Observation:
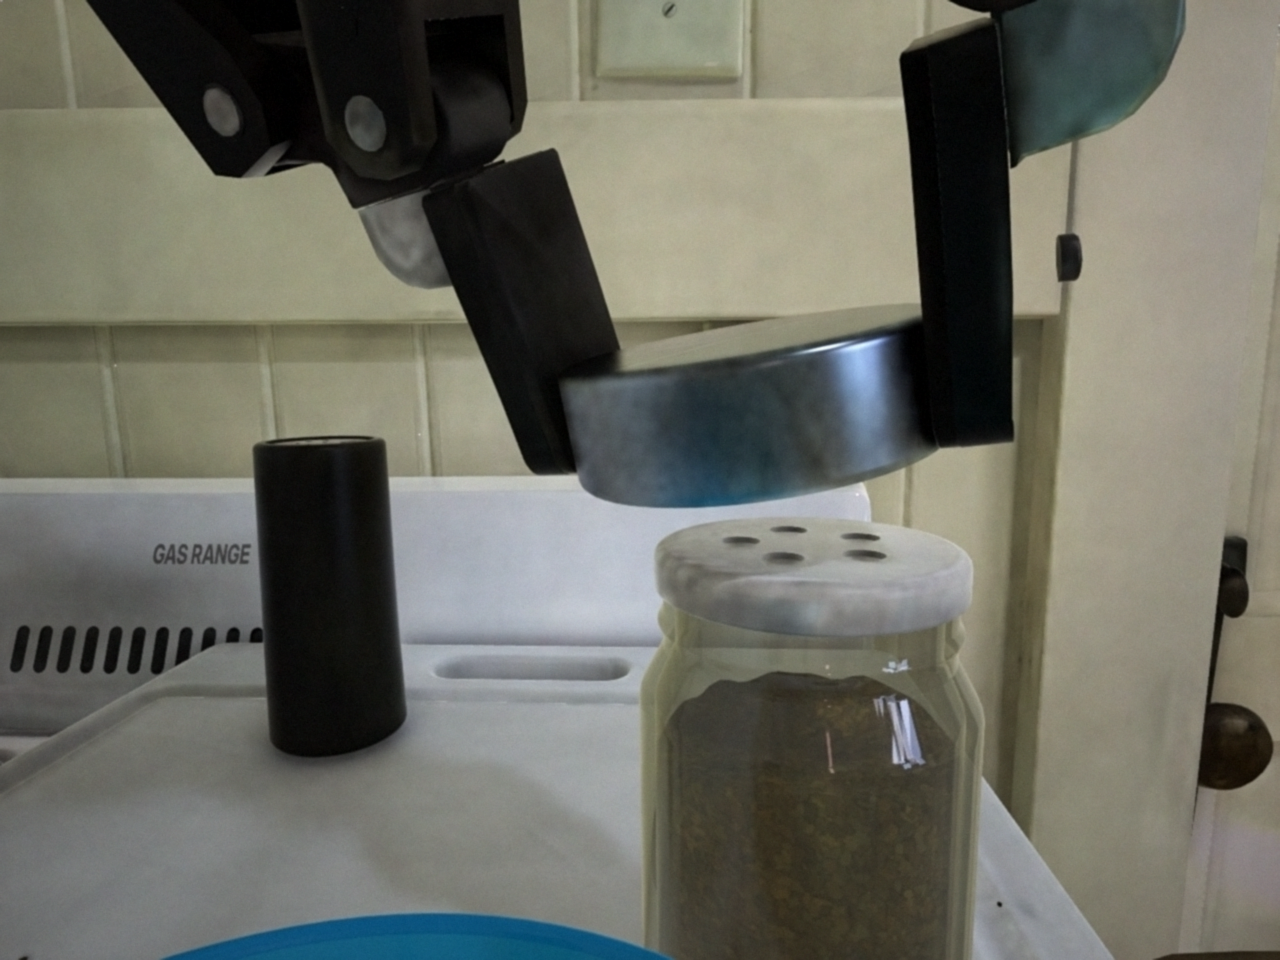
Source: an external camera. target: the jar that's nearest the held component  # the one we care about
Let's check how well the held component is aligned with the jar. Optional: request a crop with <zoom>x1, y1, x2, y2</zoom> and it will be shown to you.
<zoom>390, 130, 1060, 800</zoom>
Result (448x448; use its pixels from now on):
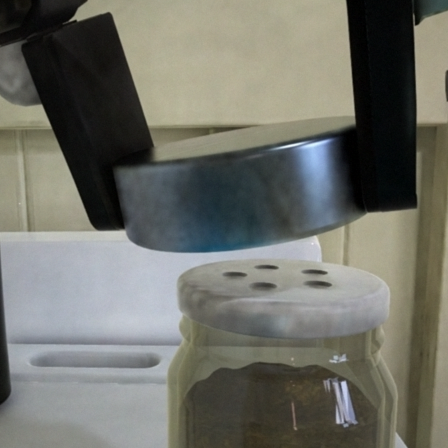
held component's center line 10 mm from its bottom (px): (238,160)
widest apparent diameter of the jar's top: 212 px
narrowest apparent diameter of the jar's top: 47 px
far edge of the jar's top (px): (275,257)
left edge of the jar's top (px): (177,273)
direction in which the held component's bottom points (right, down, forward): [0.18, 0.95, 0.24]
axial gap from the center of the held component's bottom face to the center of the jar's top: 11.9 mm
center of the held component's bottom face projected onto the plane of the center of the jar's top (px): (245,277)
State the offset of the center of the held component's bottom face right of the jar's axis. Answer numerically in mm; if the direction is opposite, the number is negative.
-6.0
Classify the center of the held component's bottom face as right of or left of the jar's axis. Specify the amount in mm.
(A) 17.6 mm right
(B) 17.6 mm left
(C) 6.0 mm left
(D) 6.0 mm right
C
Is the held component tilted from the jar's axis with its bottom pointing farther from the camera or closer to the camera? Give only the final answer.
farther
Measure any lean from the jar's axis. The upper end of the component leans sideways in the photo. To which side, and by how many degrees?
Left, 8.2°
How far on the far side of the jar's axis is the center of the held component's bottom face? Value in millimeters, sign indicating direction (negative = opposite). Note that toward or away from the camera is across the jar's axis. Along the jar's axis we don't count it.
-1.9
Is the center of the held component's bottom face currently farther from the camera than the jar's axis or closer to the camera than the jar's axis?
closer
